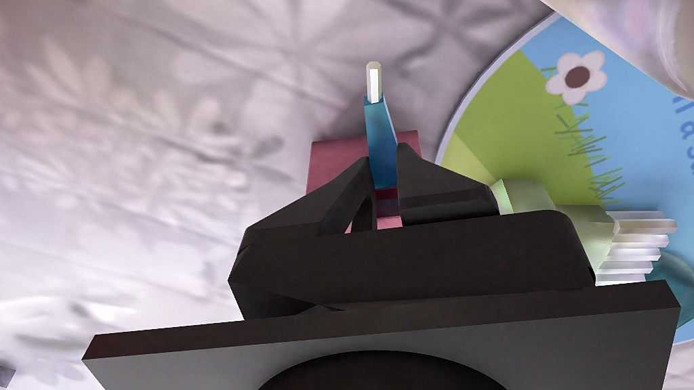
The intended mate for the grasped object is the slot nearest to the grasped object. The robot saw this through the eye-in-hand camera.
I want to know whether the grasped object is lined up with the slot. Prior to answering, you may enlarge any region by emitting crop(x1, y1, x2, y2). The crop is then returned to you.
crop(280, 70, 490, 280)
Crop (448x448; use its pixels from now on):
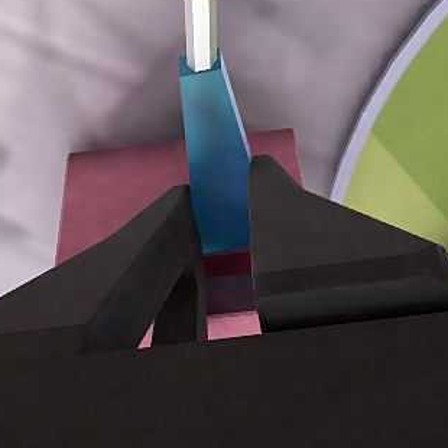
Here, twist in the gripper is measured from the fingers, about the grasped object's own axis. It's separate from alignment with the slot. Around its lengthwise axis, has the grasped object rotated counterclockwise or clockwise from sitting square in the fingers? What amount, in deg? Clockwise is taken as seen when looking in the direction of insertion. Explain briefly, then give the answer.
Across its leading end, its midline runs from (196, 244) to (272, 235)
Square in the fingers, that would run from (196, 243) to (272, 235)
So it's rolled about 1° counterclockwise
Final answer: counterclockwise, 1°
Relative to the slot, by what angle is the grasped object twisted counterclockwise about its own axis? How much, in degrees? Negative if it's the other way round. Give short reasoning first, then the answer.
Across its leading end, its midline runs from (196, 244) to (272, 235)
Matched to the slot, that would run from (196, 244) to (272, 234)
So it's rolled about 1° clockwise
Final answer: -1
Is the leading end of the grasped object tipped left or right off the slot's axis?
right
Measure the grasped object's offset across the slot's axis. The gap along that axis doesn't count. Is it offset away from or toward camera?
Away
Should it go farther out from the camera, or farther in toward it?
Farther in toward the camera, 3.8 mm.
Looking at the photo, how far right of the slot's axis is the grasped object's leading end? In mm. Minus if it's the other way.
-0.3
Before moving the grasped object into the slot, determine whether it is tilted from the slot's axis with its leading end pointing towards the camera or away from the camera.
away
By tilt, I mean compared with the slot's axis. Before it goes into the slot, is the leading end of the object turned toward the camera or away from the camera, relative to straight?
away
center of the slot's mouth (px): (238, 263)
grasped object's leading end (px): (234, 239)
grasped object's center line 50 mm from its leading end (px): (192, 5)
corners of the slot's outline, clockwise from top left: (196, 257), (279, 249), (281, 270), (197, 278)
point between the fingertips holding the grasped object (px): (227, 203)
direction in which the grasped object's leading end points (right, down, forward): [0.18, 0.65, 0.74]
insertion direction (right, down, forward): [0.14, 0.77, 0.63]
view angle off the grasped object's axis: 42°
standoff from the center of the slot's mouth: 2.3 mm
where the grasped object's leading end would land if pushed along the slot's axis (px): (235, 250)
